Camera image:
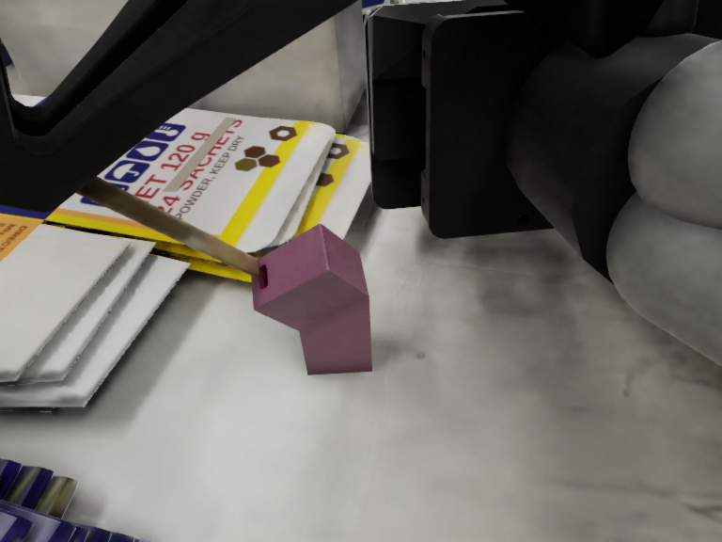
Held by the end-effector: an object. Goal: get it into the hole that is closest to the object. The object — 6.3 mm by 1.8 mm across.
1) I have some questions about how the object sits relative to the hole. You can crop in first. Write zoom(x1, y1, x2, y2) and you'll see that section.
zoom(190, 200, 290, 300)
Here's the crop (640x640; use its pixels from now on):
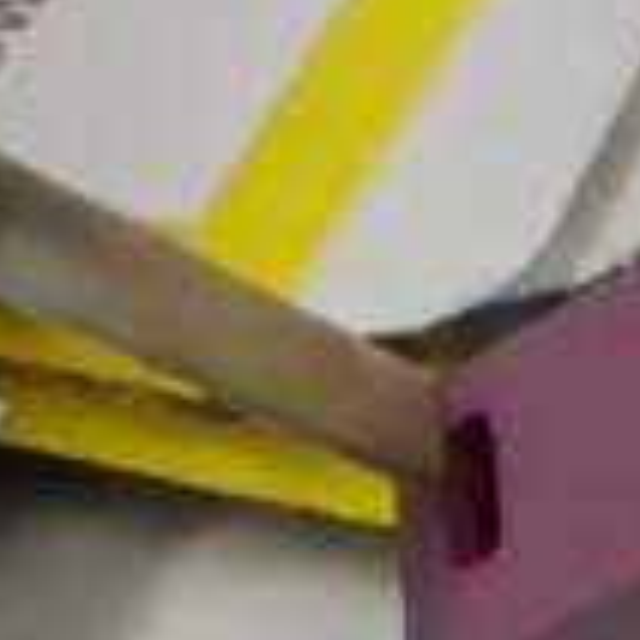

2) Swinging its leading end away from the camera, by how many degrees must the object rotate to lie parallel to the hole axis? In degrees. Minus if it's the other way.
-2

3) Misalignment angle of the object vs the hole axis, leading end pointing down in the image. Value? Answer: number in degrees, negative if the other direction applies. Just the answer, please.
-2

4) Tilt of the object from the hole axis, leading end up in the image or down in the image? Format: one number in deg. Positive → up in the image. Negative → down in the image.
2

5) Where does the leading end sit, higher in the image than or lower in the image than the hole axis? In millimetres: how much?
Higher, 1.2 mm

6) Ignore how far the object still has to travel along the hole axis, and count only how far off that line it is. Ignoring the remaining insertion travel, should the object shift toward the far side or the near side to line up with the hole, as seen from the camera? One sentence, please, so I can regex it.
It should shift toward the near side.

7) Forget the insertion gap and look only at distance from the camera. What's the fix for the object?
Move it toward the camera.

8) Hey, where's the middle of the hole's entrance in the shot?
(470, 490)

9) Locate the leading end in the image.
(422, 433)

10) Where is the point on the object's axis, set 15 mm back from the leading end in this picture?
(167, 307)

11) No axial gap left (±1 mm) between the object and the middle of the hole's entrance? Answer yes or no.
Yes

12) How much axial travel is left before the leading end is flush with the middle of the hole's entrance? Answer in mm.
0.7 mm

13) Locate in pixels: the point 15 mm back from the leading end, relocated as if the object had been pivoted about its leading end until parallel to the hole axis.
(167, 291)

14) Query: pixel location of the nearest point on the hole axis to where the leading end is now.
(459, 484)

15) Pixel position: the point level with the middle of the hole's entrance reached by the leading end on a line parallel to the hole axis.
(433, 439)
